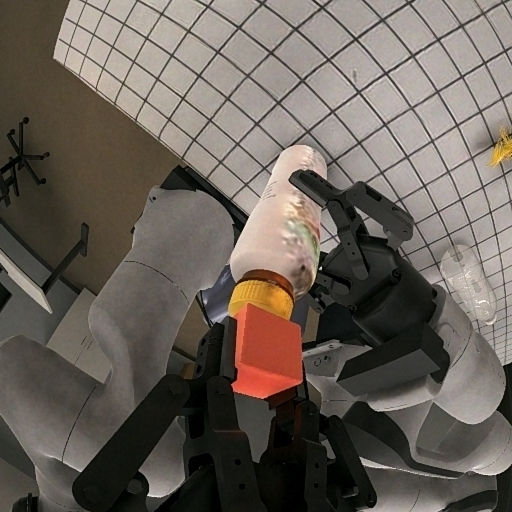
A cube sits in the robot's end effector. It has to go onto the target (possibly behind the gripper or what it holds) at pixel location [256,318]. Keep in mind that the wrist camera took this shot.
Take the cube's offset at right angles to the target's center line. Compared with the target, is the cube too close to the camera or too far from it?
Too close

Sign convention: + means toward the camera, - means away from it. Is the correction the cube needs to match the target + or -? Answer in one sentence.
The correction is -.

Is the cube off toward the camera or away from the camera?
toward the camera

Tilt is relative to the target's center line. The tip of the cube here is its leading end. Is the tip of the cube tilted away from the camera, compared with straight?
Yes

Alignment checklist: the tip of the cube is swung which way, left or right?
left

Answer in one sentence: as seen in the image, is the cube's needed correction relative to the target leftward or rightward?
Its needed correction is leftward.
